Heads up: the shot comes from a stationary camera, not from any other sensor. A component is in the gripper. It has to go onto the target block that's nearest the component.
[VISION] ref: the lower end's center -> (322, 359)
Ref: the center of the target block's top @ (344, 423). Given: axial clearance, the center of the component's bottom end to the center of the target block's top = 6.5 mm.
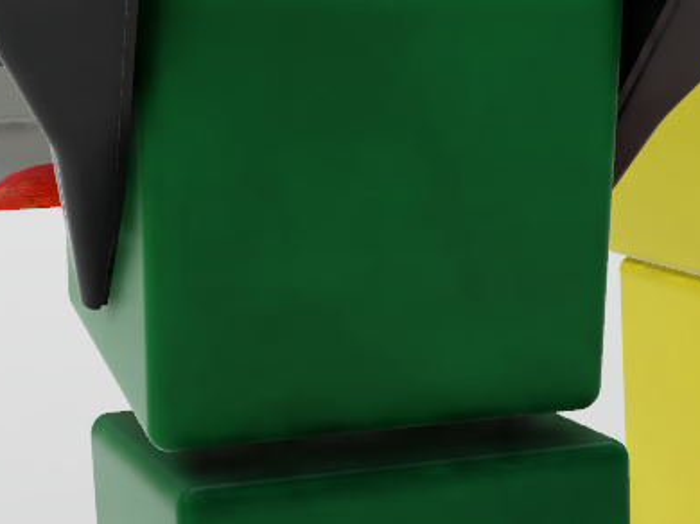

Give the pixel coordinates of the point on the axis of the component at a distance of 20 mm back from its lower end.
(322, 189)

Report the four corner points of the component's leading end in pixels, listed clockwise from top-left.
(68, 309), (458, 277), (604, 414), (153, 460)

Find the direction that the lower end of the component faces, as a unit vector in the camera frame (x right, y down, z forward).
[-0.01, 0.92, 0.40]

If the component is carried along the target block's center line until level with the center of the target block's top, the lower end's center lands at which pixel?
(325, 415)

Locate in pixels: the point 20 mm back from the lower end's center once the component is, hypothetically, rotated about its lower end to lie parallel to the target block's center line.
(311, 183)

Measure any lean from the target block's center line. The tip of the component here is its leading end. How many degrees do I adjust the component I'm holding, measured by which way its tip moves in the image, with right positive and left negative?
3°

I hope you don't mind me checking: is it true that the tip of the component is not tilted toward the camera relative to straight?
Yes

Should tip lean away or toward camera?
toward

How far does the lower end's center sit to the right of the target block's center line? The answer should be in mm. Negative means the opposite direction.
-2.1

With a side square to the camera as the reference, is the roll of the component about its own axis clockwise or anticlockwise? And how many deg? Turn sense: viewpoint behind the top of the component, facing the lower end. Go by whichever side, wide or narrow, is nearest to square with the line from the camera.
anticlockwise, 16°

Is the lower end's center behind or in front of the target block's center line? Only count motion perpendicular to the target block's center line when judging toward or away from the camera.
behind

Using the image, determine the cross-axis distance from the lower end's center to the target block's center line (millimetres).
5.5 mm
